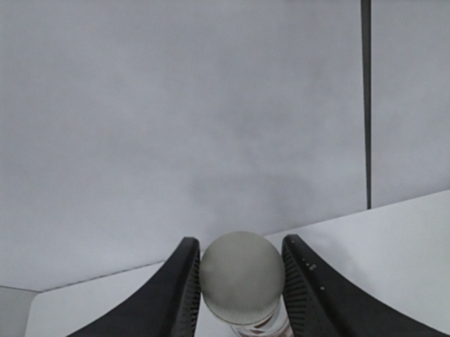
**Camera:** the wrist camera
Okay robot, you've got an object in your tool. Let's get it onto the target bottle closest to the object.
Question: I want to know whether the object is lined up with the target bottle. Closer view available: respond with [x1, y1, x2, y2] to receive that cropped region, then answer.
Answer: [160, 177, 320, 337]
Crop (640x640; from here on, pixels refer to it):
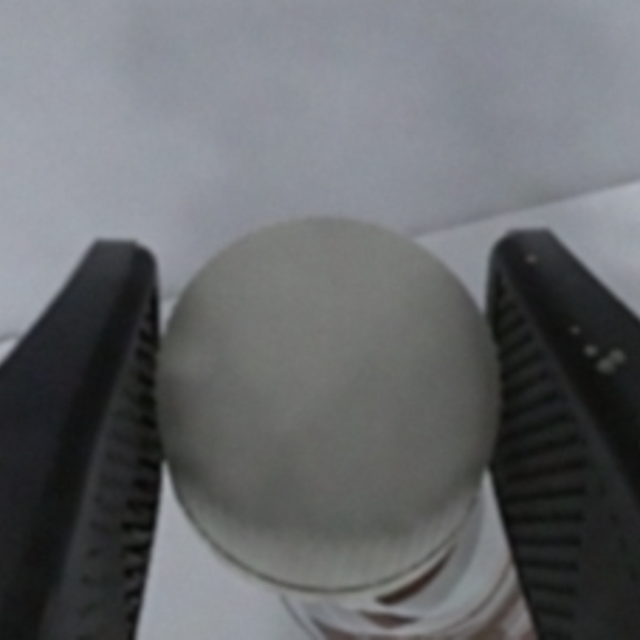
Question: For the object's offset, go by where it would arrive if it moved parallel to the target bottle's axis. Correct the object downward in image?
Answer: Yes
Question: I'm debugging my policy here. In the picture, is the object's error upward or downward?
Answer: Upward
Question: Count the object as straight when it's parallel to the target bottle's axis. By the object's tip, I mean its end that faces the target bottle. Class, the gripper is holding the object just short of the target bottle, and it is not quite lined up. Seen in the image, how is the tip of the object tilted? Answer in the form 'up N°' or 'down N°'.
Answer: down 19.7°
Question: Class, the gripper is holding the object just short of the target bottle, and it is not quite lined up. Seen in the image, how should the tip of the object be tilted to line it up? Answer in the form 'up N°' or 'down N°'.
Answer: up 19.7°
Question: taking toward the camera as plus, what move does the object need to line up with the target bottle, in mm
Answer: +3 mm
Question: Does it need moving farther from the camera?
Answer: No.
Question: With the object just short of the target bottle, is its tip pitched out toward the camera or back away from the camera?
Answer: Back away from the camera
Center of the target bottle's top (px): (363, 494)
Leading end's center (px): (324, 429)
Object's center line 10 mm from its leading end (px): (326, 387)
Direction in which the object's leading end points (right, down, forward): [0.02, 0.67, 0.74]
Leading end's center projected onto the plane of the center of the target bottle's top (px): (354, 443)
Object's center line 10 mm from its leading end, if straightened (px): (287, 413)
